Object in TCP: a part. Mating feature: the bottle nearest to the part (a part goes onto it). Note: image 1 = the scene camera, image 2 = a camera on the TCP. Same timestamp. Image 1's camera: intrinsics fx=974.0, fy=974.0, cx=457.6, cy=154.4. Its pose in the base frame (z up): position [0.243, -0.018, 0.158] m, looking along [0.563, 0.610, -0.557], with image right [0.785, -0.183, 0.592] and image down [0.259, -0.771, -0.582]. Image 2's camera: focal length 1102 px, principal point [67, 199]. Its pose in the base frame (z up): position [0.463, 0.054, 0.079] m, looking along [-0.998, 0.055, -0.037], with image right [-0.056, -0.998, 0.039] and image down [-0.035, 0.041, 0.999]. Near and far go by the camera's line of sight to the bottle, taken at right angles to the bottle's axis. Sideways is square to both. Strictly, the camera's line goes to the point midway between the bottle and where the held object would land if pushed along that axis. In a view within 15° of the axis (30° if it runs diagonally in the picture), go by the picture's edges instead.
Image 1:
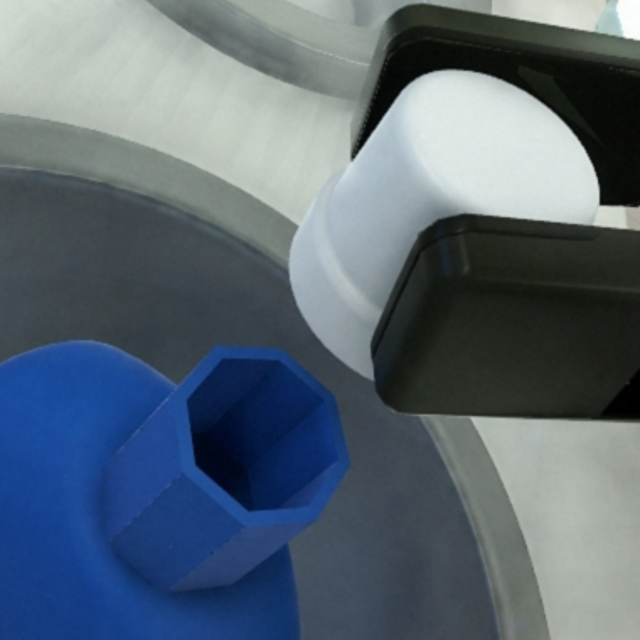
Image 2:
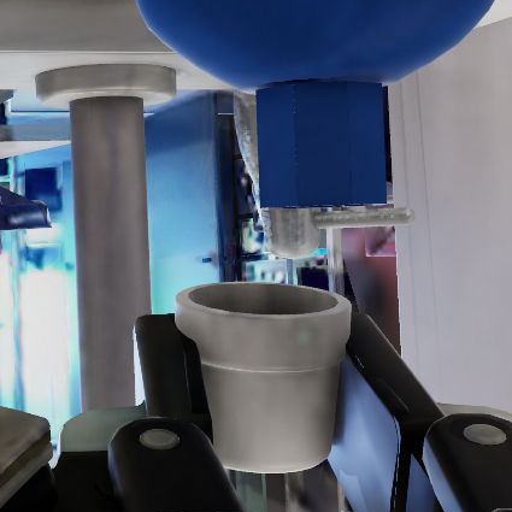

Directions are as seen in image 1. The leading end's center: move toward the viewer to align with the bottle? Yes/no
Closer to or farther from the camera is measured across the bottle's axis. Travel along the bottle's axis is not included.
Yes
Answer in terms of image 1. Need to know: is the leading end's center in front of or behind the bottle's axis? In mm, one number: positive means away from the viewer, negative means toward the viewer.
14.7
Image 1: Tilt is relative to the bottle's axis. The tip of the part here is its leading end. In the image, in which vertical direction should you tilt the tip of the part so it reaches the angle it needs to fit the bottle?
Up
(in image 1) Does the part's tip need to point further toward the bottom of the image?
No
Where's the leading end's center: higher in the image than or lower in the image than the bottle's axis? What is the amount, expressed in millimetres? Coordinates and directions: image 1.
1.5 mm higher
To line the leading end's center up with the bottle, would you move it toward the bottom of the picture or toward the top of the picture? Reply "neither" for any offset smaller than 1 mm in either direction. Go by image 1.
Down
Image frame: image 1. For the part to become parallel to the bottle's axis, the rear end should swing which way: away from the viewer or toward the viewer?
Away
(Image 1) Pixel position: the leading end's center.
[401, 289]
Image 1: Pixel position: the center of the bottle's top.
[265, 430]
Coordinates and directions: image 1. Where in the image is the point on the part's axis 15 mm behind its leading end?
[465, 200]
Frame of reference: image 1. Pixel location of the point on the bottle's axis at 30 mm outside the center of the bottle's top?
[437, 278]
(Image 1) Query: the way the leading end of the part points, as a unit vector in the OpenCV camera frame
[-0.45, 0.66, 0.60]
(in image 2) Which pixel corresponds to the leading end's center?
[262, 298]
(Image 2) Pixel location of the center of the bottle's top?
[321, 207]
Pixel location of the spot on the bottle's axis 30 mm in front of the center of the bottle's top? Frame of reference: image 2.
[331, 401]
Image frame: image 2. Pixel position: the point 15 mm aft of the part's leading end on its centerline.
[259, 397]
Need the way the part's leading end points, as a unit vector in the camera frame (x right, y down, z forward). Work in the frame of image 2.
[0.01, -0.99, -0.12]
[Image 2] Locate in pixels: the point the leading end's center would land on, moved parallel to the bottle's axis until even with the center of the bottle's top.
[258, 208]
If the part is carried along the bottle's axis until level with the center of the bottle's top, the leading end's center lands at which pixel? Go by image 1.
[336, 348]
